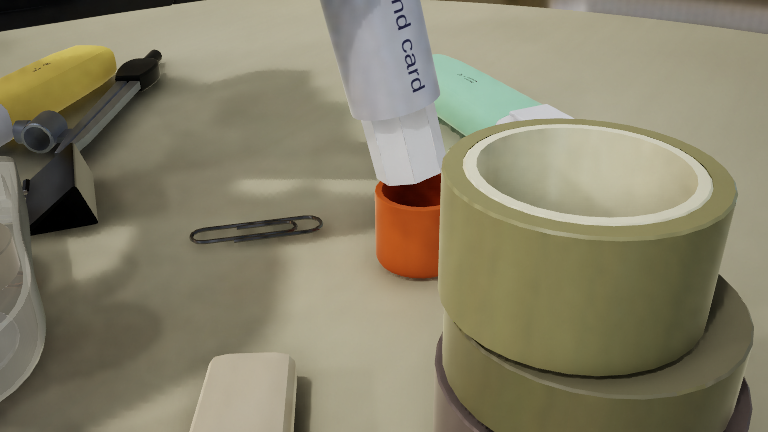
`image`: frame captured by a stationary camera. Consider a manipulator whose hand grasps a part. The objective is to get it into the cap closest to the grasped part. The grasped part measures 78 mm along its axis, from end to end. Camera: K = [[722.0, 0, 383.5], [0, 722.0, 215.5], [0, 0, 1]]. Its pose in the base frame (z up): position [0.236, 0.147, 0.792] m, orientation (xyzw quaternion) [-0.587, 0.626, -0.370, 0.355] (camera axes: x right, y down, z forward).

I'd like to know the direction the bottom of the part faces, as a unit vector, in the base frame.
[-0.04, -0.23, -0.97]

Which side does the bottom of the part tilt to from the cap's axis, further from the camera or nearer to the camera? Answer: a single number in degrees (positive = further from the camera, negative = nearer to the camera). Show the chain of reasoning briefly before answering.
If it were straight, the part would be seen about 65° from end-on
It's seen about 67° from end-on
Its tail end leans 67 - 65 = 2° further from the camera, so its bottom points nearer to the camera
So: -2

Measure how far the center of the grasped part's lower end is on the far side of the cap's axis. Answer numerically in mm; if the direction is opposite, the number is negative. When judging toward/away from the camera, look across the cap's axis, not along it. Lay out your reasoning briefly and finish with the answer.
Bottom at [412, 169], cap at [420, 189]
Gap along the axis ≈ 5.0 mm
Pushed straight in, it lands at [411, 188]
Its miss has a component of 0.4 px further from the camera
Scale that way ≈ 1.86 px/mm
Offset = 0.4 / 1.86 = 0.2 mm
So: +0.2

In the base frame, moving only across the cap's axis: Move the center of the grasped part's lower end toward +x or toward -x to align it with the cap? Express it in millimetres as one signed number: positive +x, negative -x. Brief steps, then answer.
Move to the right ≈ 1.9 mm, along [-0.10, -0.99, 0.00]
Move further from the camera ≈ -0.2 mm, along [0.99, -0.10, 0.00]
x: 1.9 × -0.1 + -0.2 × 0.99 = -0.4 mm
So: -0.4

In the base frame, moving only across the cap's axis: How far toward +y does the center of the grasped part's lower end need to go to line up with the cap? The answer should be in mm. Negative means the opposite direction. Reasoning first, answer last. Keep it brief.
Move to the right ≈ 1.9 mm, along [-0.10, -0.99, 0.00]
Move further from the camera ≈ -0.2 mm, along [0.99, -0.10, 0.00]
y: 1.9 × -0.99 + -0.2 × -0.1 = -1.9 mm
So: -1.9

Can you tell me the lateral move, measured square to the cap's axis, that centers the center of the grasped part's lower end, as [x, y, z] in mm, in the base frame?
[-0.4, -1.9, 0.0]

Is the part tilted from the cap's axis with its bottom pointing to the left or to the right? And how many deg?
right, 13 degrees

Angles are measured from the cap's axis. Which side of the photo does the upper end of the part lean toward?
The left.

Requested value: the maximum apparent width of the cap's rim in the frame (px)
77 px

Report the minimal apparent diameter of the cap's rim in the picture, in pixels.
34 px

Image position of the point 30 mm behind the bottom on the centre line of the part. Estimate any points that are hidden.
[381, 45]

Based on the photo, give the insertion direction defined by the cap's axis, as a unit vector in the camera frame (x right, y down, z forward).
[0.01, 0.88, 0.47]

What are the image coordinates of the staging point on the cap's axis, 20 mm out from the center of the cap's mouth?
[421, 108]

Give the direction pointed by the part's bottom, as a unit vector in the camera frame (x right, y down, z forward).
[0.24, 0.87, 0.44]

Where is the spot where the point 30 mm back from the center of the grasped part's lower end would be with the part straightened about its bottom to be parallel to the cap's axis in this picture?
[413, 42]
